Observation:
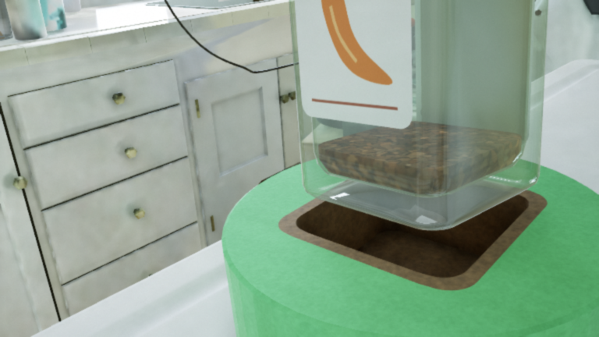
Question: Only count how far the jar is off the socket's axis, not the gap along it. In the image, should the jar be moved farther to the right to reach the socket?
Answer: No

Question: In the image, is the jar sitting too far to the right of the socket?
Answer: Yes

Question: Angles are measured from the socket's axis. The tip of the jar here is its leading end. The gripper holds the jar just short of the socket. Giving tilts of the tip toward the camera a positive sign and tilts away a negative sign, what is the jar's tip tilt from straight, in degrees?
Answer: +7°

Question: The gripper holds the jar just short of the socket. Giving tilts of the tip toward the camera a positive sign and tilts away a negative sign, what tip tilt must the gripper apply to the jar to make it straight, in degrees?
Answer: -7°

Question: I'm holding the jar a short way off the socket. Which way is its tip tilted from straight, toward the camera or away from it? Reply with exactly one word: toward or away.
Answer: toward

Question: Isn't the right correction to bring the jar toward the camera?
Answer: Yes

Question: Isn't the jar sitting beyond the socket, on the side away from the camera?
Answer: Yes

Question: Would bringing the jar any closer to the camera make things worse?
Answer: No

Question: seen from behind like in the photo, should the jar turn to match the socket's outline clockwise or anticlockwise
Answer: anticlockwise

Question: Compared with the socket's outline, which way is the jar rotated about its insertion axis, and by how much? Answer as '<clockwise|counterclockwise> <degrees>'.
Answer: clockwise 8

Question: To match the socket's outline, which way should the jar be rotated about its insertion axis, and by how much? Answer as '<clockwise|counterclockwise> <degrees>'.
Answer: counterclockwise 8
